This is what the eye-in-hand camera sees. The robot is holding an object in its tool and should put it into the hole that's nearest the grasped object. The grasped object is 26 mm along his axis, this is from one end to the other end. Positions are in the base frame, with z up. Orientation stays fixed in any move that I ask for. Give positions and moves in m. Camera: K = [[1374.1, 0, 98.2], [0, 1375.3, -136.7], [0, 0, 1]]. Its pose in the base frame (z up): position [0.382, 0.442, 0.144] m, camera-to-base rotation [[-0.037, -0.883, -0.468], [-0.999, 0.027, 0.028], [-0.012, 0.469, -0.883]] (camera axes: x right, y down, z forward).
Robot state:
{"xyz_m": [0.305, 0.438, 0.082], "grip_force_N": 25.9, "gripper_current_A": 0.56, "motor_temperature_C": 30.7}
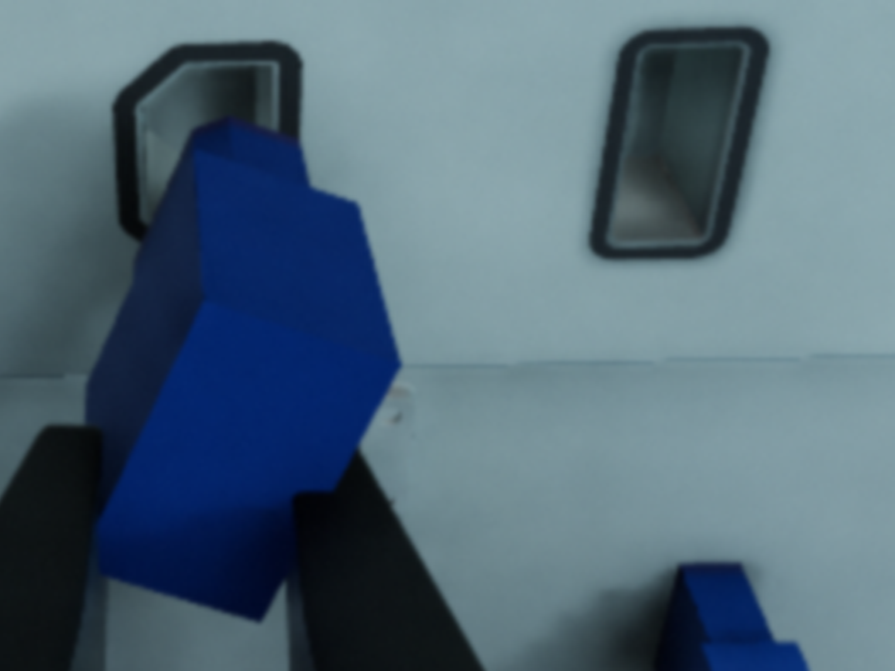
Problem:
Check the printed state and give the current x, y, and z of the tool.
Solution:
[0.305, 0.438, 0.082]
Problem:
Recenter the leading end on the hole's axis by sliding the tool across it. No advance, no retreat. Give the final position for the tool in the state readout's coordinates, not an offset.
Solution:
[0.305, 0.438, 0.082]
